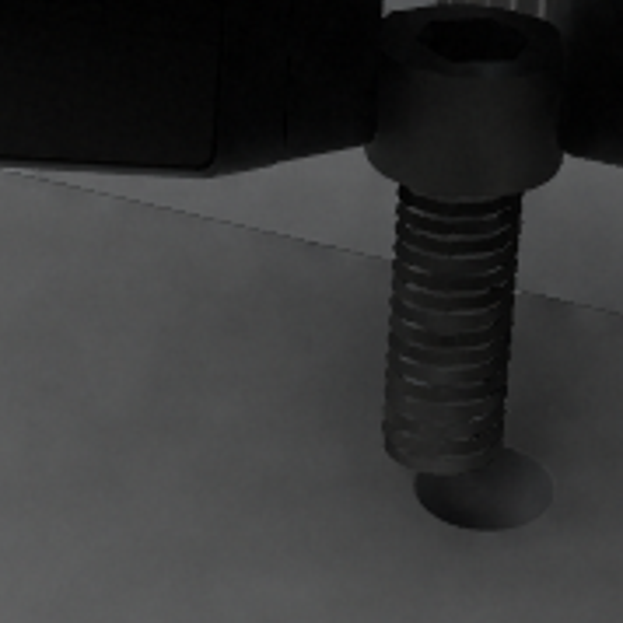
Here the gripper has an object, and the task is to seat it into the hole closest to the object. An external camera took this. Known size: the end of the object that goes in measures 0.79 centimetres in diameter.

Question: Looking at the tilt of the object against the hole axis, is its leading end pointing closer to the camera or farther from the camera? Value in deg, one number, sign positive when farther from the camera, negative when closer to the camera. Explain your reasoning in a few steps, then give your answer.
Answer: If it were straight, the object would be seen about 53° from end-on
It's seen about 62° from end-on
Its top leans 62 - 53 = 9° farther from the camera, so its leading end points closer to the camera
Final answer: -9

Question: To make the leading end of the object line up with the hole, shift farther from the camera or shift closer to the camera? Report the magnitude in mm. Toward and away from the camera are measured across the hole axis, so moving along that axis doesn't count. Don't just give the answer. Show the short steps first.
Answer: Leading end at [441, 445], hole at [484, 485]
Gap along the axis ≈ 4.5 mm
Pushed straight in, it lands at [438, 499]
Its miss has a component of 16.8 px closer to the camera
Scale that way ≈ 9.37 px/mm
Offset = 16.8 / 9.37 = 1.8 mm
Final answer: farther, 1.8 mm
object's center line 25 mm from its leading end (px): [468, 87]
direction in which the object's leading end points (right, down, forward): [-0.06, 0.89, 0.46]
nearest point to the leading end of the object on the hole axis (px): [488, 431]
